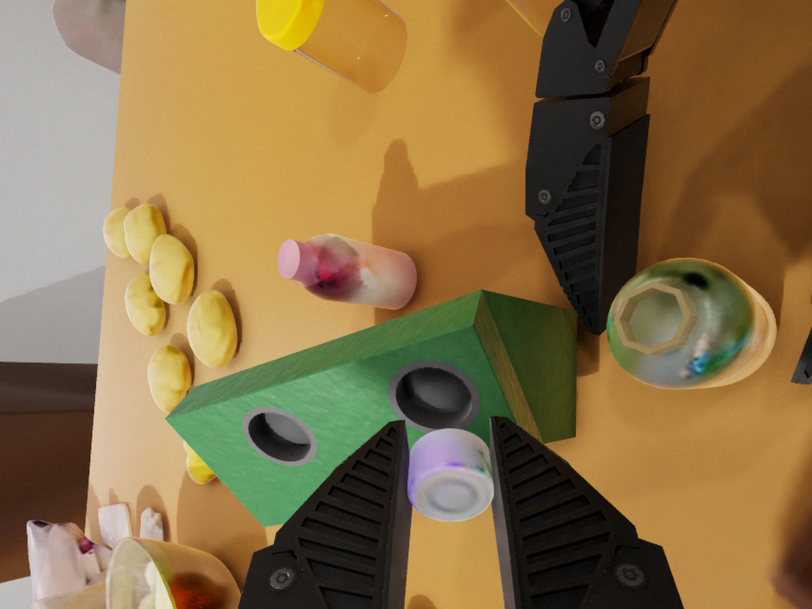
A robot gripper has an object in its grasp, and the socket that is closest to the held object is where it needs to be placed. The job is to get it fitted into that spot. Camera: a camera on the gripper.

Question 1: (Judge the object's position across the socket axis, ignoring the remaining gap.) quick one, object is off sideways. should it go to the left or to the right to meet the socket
to the left

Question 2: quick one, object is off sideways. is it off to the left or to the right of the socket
to the right

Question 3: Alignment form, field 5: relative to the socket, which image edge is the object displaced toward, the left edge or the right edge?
Right edge

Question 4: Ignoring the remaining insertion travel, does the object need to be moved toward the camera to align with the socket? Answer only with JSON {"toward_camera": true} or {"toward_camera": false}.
{"toward_camera": false}

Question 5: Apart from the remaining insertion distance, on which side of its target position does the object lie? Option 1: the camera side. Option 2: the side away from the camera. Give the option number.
1

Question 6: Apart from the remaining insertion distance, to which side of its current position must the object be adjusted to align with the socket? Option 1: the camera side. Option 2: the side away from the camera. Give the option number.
2

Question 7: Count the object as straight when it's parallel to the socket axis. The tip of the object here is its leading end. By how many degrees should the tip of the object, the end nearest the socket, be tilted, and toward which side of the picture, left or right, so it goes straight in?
9° to the right

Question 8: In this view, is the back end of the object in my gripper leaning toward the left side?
No

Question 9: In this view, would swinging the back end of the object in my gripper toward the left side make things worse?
No

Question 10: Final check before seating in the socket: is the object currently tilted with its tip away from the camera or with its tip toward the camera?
It is tilted with its tip 3° away from the camera.

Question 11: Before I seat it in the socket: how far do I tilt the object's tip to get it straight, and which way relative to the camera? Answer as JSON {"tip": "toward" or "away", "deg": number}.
{"tip": "toward", "deg": 3}

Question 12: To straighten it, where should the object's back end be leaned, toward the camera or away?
It should be leaned away from the camera.
